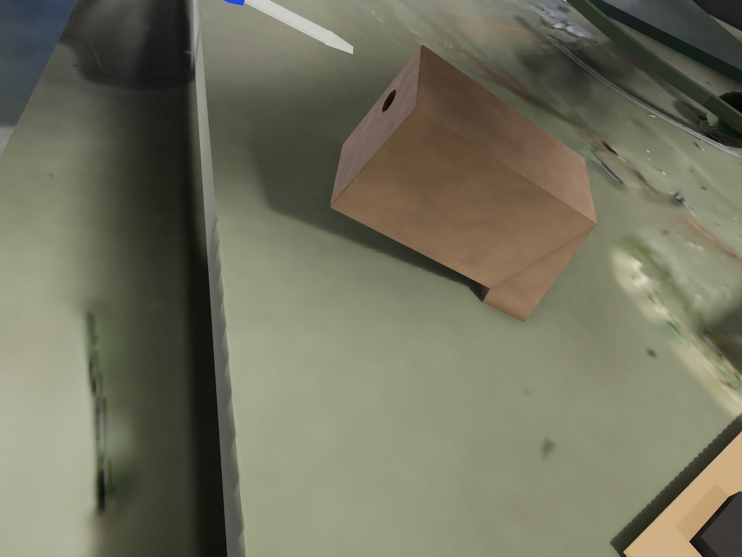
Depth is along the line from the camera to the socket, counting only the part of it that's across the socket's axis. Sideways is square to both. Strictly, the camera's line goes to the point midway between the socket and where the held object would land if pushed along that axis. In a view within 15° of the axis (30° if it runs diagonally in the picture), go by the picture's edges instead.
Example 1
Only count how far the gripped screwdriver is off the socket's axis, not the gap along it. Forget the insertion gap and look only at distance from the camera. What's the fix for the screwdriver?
Move it away from the camera.
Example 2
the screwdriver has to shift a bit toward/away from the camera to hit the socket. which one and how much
away, 4.1 mm
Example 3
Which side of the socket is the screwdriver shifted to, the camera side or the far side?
The camera side, 4.1 mm.
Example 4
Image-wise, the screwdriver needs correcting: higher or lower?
Lower
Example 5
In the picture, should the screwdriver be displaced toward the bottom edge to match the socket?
Yes
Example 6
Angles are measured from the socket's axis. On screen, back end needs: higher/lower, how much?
Higher, 6°
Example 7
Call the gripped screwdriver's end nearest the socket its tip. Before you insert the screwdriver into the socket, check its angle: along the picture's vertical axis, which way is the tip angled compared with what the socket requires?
Up
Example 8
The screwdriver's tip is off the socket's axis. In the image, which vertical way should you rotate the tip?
Down
